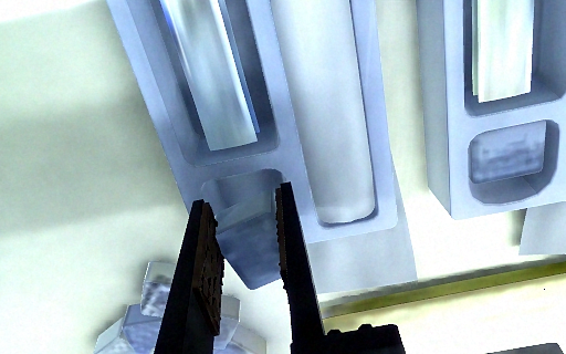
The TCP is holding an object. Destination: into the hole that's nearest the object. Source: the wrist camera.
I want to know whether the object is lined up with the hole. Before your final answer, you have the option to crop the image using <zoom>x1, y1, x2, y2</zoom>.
<zoom>170, 100, 380, 310</zoom>
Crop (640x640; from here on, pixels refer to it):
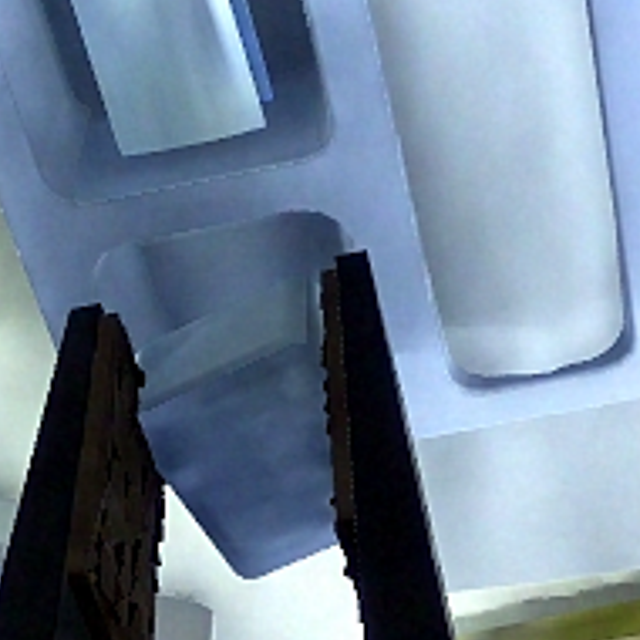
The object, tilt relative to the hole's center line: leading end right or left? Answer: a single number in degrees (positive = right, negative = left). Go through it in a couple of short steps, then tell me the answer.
Leading end at [275, 390]
10 mm back along its center line: [274, 434]
If it were straight, that would be at [275, 437]
The difference has a component of 1.1 px left
At about 7.57 px/mm, that's 1.1 / 7.57 = 0.1 mm
Its back end leans asin(0.1 / 10) = 1° that way, so its leading end points right
Answer: 1
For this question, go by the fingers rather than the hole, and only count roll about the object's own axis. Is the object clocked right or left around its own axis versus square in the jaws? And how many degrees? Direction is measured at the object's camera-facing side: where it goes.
left, 16°
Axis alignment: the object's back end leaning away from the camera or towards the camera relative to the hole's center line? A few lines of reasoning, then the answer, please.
If it were straight, the object would be seen about 38° from end-on
It's seen about 35° from end-on
Its back end leans 38 - 35 = 3° towards the camera, so its leading end points away from the camera
Answer: towards
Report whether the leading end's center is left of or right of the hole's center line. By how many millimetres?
right, 5.2 mm
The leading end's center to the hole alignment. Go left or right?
left
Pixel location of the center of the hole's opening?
[239, 331]
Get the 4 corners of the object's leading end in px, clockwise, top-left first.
[129, 346], [307, 262], [415, 432], [245, 506]
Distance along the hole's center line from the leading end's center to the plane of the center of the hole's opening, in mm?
13.7 mm
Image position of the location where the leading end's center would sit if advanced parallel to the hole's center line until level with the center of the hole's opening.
[275, 331]
